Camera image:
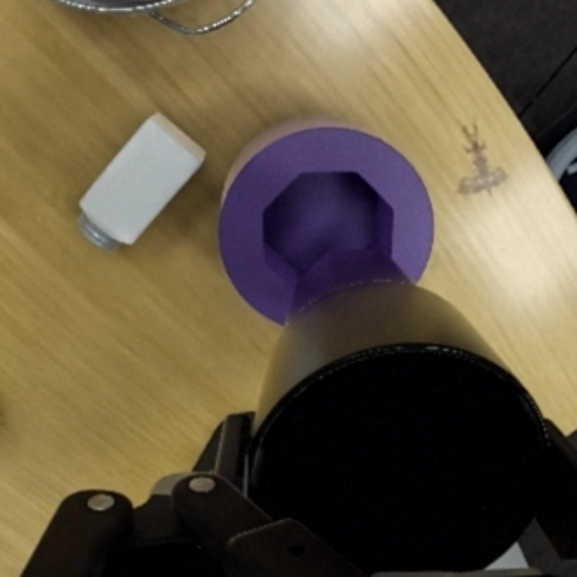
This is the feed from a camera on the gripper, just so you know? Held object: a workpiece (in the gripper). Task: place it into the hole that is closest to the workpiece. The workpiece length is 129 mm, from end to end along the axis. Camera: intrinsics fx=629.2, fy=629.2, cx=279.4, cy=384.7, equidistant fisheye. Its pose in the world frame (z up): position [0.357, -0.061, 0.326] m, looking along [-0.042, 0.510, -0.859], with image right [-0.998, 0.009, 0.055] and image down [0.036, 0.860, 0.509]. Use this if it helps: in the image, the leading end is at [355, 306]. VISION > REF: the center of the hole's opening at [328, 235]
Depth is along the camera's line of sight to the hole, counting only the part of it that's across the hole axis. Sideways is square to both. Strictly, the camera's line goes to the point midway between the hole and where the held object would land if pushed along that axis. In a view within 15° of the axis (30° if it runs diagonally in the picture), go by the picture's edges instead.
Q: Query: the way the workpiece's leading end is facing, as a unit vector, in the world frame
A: [-0.07, 0.07, -0.99]

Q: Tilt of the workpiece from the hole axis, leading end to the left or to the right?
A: Right

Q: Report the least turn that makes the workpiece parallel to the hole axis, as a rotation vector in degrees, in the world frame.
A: [-4, -4, 0]

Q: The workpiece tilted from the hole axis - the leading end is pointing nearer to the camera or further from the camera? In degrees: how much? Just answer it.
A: 5 deg further

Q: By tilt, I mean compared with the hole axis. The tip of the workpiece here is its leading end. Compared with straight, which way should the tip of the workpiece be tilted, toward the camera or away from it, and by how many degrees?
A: Toward the camera, 5°

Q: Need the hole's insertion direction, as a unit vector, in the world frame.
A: [0.00, 0.00, -1.00]

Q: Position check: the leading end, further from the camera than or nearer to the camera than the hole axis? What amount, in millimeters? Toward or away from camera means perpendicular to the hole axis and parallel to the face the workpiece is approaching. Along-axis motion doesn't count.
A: 21 mm further

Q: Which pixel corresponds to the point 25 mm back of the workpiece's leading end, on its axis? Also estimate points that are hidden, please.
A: [361, 328]

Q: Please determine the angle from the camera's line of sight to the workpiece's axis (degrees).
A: 20

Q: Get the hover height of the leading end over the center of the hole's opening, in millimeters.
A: 37

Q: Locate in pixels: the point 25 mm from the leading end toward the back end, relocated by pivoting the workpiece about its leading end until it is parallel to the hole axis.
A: [365, 331]

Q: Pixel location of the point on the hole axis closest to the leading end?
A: [340, 262]

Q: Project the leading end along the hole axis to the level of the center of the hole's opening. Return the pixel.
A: [342, 275]

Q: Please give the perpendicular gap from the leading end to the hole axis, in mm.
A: 21
